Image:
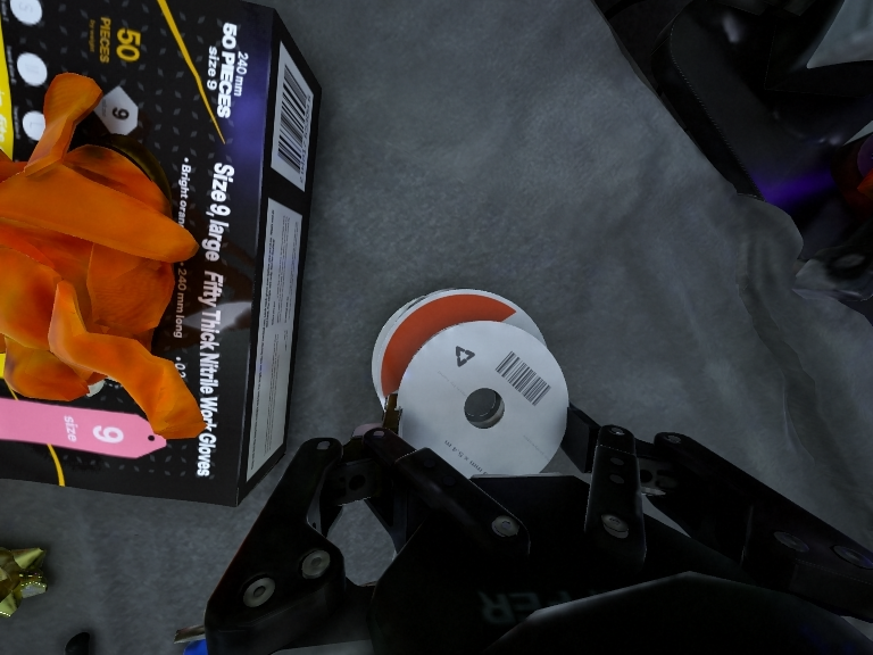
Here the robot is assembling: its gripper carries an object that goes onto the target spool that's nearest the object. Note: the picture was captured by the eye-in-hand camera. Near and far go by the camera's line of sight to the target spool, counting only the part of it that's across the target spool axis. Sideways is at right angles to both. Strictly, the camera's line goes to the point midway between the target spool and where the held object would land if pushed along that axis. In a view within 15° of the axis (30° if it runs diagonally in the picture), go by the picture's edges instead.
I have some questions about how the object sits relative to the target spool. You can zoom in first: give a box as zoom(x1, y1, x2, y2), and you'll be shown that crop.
zoom(360, 190, 670, 500)
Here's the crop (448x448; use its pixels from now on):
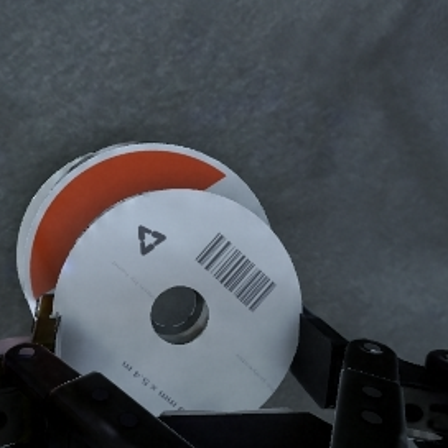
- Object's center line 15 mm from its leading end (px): [178, 311]
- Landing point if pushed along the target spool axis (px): [165, 291]
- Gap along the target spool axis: 8.8 mm

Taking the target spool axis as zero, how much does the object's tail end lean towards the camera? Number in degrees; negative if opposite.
6.7

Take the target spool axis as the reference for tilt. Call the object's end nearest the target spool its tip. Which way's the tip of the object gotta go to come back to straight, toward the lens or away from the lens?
Toward

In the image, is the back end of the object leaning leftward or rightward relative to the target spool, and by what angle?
Rightward, 4.7°

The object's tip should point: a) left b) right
b

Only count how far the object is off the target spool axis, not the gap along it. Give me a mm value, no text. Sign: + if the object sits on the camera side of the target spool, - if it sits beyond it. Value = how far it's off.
-10.1

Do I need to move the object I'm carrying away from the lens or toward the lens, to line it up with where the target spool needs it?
I need to move it toward the lens.
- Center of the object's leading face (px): [169, 300]
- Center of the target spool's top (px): [150, 271]
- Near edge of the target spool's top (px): [99, 153]
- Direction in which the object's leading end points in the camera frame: [-0.07, -0.01, 1.00]

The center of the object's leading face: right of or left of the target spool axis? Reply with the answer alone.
Right
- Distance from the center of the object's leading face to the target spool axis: 10.3 mm
